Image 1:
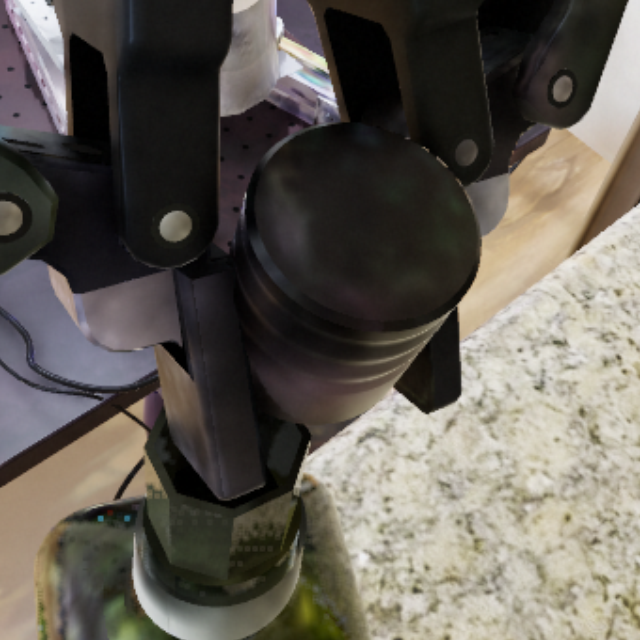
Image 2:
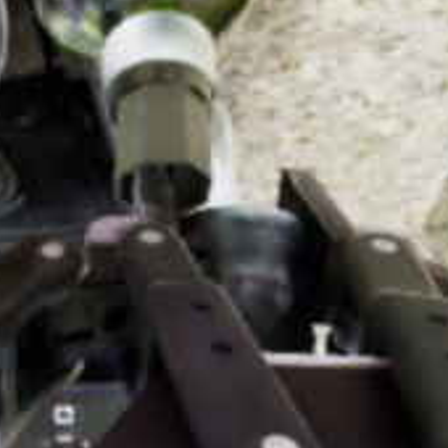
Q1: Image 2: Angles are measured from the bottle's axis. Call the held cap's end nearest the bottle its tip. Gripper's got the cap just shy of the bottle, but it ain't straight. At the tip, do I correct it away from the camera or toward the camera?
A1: Away

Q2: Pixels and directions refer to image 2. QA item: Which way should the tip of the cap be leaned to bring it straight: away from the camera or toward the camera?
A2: The tip should be leaned 12° away from the camera.

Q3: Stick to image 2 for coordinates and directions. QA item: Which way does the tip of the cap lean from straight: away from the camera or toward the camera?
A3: The tip leans 12° toward the camera.

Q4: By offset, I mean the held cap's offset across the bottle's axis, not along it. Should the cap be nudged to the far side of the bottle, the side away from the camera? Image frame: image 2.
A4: Yes

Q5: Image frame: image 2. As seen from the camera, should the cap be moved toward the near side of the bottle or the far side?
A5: far

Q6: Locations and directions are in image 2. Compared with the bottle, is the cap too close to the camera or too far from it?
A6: Too close

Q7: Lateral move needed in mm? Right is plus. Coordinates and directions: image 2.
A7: -15.9 mm
